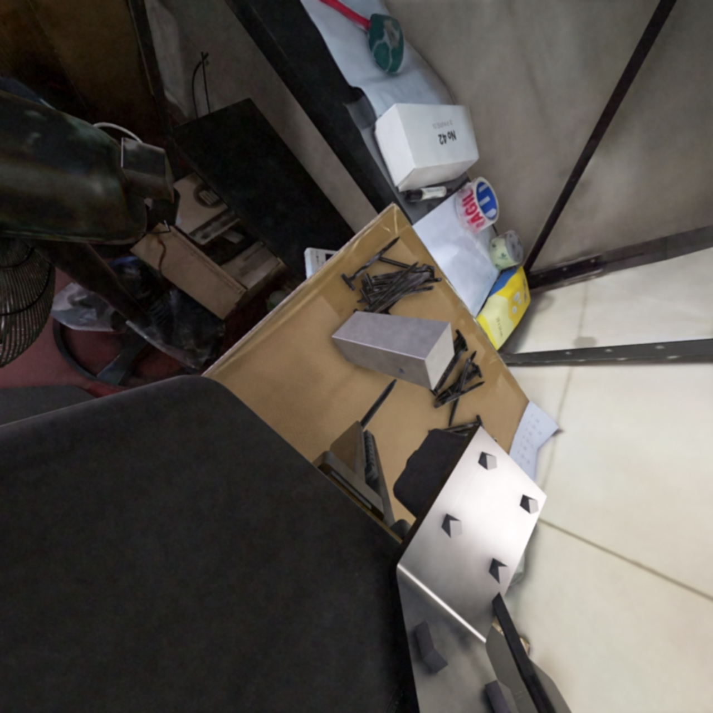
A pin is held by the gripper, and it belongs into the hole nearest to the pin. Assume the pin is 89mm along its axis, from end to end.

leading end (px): x=396, y=379
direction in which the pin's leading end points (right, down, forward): [0.61, -0.67, 0.43]
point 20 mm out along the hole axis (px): x=386, y=391
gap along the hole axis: 5.9 mm
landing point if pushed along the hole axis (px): x=400, y=373
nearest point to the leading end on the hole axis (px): x=396, y=376

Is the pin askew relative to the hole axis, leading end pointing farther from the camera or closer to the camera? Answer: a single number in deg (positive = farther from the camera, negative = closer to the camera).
1.5

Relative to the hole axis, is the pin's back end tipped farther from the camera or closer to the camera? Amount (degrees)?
1.5° closer

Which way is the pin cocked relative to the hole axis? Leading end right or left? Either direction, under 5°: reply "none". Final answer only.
none

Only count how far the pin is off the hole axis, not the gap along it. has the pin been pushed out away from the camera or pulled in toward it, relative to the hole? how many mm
pushed out away from the camera, 4.3 mm

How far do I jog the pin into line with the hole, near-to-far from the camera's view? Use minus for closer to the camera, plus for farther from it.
-4.3 mm
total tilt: 1.9°
